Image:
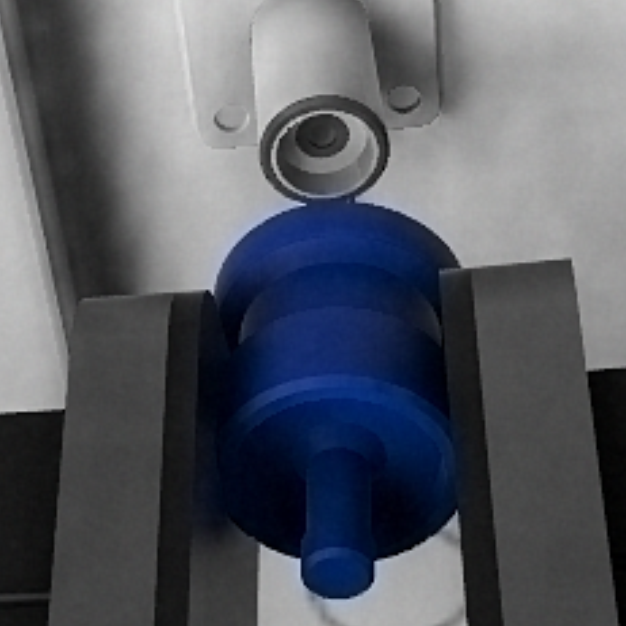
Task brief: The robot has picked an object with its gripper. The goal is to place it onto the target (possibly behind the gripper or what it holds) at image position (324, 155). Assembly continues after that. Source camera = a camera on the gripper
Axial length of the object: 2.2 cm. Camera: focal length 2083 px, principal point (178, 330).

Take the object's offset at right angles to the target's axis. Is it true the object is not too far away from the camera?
Yes

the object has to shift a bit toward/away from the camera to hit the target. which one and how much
away, 2 mm

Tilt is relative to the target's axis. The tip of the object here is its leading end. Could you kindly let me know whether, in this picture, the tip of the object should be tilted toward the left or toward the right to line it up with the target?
The tip should be tilted toward the left.
